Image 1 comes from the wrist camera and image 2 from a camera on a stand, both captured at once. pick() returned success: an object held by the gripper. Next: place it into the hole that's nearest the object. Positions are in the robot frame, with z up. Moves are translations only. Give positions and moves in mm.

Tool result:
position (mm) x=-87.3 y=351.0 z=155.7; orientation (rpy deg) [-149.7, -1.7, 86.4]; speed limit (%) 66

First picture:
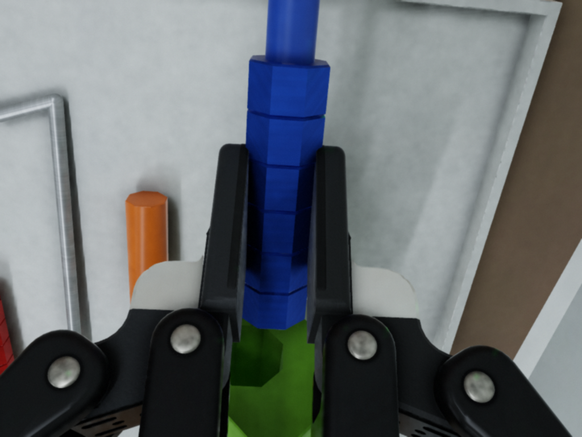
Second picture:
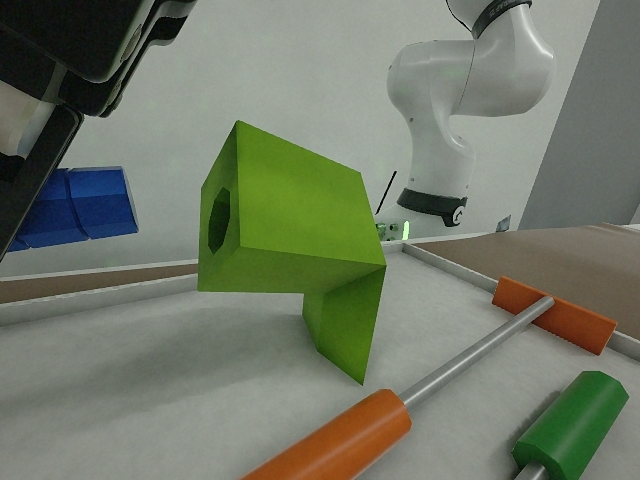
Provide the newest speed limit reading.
66%
